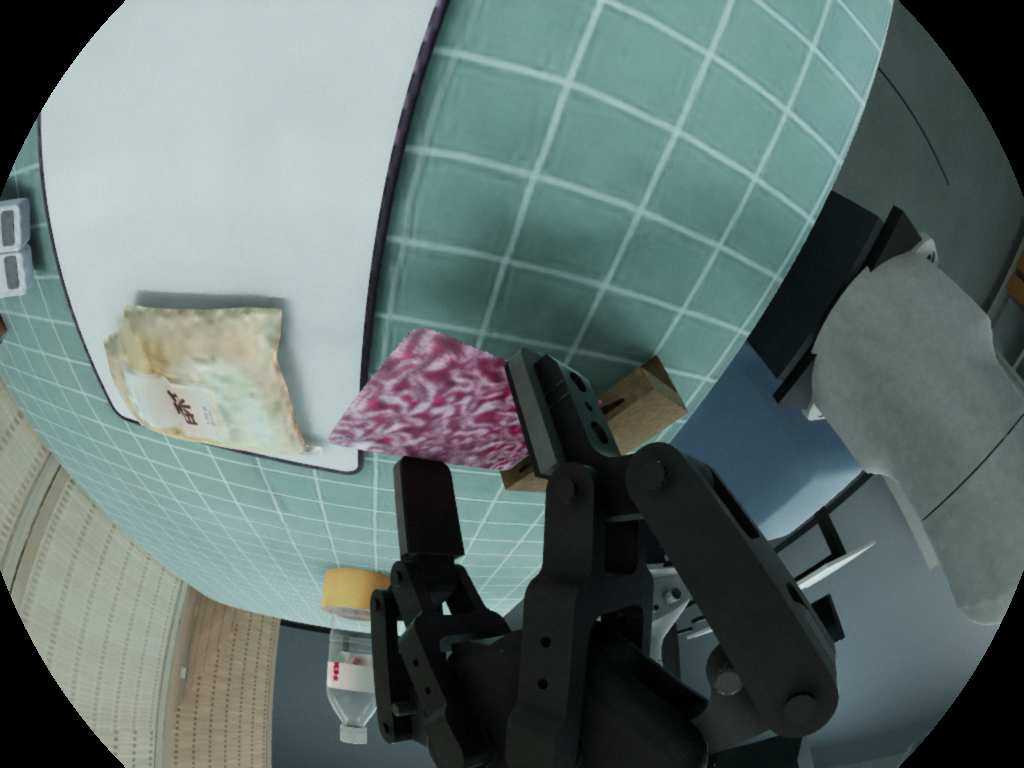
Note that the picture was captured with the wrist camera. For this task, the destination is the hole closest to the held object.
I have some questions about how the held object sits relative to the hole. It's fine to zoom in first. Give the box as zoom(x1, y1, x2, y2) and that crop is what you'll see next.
zoom(220, 200, 670, 650)
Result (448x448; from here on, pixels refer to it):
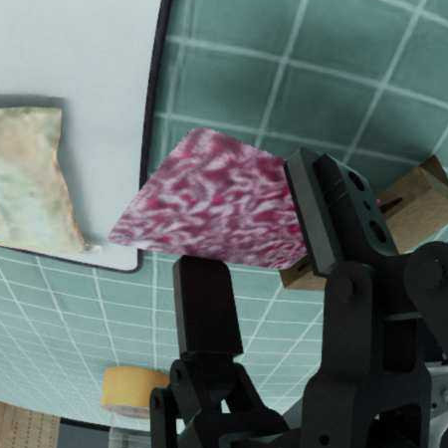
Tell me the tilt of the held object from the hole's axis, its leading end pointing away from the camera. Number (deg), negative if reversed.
1
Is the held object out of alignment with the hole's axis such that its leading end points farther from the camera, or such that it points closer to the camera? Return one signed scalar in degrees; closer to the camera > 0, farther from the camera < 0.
-1
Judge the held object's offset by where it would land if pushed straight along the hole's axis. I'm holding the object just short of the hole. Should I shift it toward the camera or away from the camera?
I should shift it toward the camera.
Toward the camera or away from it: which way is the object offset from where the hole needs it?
Away
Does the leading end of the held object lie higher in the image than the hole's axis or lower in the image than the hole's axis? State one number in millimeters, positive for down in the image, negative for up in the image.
3
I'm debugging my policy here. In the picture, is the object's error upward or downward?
Downward
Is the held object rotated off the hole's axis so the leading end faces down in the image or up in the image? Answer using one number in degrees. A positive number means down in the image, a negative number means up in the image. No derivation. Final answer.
0
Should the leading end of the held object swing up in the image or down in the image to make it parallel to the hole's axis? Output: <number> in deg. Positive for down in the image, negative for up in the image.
0
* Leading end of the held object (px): [330, 237]
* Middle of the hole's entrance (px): [344, 234]
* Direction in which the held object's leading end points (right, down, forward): [0.67, 0.24, 0.70]
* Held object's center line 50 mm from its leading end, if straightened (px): [238, 215]
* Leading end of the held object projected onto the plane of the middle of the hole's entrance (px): [339, 239]
